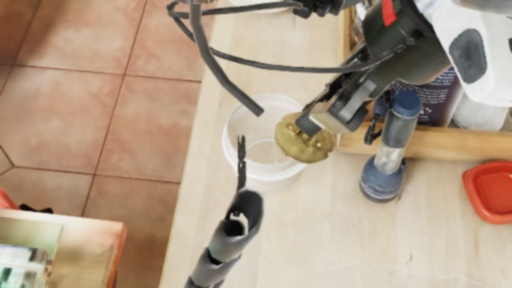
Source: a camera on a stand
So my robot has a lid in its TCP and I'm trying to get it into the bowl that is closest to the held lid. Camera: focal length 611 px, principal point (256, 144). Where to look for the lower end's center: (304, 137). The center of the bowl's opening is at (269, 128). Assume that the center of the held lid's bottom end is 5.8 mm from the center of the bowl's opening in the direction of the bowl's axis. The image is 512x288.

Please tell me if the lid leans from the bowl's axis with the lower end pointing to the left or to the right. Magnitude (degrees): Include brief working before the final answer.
Lower end at (304, 137)
10 mm back along its center line: (307, 131)
If it were straight, that would be at (305, 131)
The difference has a component of 1.8 px to the right
At about 1.05 px/mm, that's 1.8 / 1.05 = 1.7 mm
Its tail end leans asin(1.7 / 10) = 10° that way, so its lower end points to the left
Answer: 10 deg left
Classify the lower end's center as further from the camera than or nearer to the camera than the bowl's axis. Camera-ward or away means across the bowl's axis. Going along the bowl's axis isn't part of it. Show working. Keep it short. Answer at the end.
Lower end at (304, 137), bowl at (269, 128)
Gap along the axis ≈ 5.8 mm
Pushed straight in, it lands at (304, 141)
Its miss has a component of 10.5 px nearer to the camera
Scale that way ≈ 0.85 px/mm
Offset = 10.5 / 0.85 = 12.4 mm
Answer: nearer
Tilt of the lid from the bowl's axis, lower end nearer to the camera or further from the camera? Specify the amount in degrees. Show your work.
Lower end at (304, 137)
10 mm back along its center line: (307, 131)
If it were straight, that would be at (305, 131)
The difference has a component of 0.3 px further from the camera
At about 0.87 px/mm, that's 0.3 / 0.87 = 0.3 mm
Its tail end leans asin(0.3 / 10) = 2° that way, so its lower end points nearer to the camera
Answer: 2 deg nearer
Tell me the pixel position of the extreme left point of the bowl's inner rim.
(227, 125)
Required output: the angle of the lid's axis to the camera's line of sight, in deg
37
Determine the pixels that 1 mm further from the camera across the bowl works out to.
0.8
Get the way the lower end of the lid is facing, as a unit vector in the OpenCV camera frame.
[-0.16, 0.55, 0.82]
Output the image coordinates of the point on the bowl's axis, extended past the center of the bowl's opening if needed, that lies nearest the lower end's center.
(269, 124)
